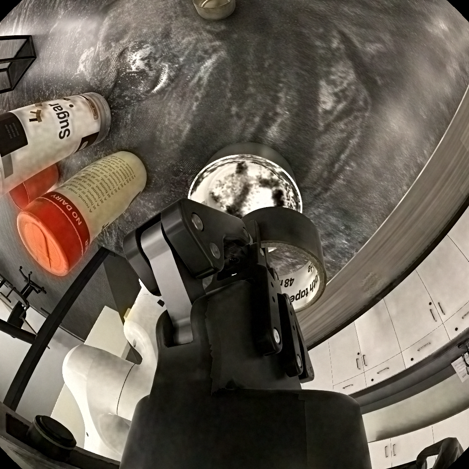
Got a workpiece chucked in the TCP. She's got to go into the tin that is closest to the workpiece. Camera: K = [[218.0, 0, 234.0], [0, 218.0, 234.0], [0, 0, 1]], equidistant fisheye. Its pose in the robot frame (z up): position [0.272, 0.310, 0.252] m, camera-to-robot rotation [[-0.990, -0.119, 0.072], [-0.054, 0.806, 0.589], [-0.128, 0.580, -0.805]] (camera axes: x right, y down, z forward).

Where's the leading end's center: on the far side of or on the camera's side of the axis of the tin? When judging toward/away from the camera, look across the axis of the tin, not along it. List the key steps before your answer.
Leading end at [275, 247], tin at [243, 211]
Gap along the axis ≈ 27.0 mm
Pushed straight in, it lands at [274, 231]
Its miss has a component of 17.5 px away from the camera
Scale that way ≈ 0.82 px/mm
Offset = 17.5 / 0.82 = 21.3 mm
So: far side
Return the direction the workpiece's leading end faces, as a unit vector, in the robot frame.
[-0.07, 0.00, -1.00]
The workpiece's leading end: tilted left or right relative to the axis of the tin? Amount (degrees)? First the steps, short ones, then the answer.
Leading end at [275, 247]
20 mm back along its center line: [274, 260]
If it were straight, that would be at [275, 261]
The difference has a component of 1.5 px left
At about 1.12 px/mm, that's 1.5 / 1.12 = 1.3 mm
Its rear end leans asin(1.3 / 20) = 4° that way, so its leading end points right
So: right, 4°
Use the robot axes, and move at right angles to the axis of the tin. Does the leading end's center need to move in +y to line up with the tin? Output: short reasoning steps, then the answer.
Move right ≈ -33.1 mm, along [-1.00, -0.07, 0.00]
Move away from the camera ≈ -21.3 mm, along [-0.07, 1.00, 0.00]
y: -33.1 × -0.07 + -21.3 × 1.0 = -19.0 mm
So: no
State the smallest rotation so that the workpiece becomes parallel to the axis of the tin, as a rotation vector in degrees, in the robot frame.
[0, -4, 0]
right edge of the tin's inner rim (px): [300, 215]
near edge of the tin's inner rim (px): [244, 156]
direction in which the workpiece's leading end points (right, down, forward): [0.19, -0.57, 0.80]
